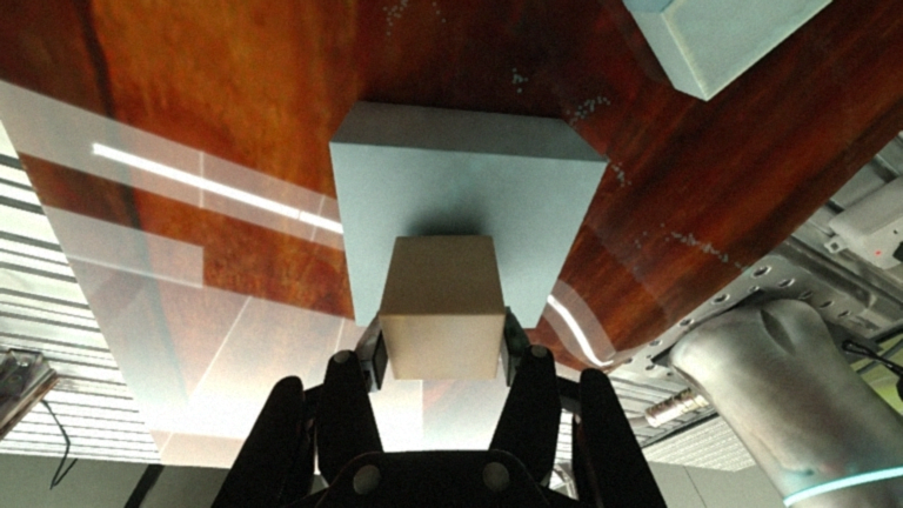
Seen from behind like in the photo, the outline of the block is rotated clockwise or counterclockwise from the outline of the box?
counterclockwise

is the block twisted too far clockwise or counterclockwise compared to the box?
counterclockwise

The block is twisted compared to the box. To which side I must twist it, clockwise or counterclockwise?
Clockwise

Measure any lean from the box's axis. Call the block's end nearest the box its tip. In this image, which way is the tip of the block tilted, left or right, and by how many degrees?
Right, 3 degrees

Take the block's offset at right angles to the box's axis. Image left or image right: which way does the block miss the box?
Image left

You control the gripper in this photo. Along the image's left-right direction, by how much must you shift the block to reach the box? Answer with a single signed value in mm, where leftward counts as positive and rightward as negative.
-9.9 mm
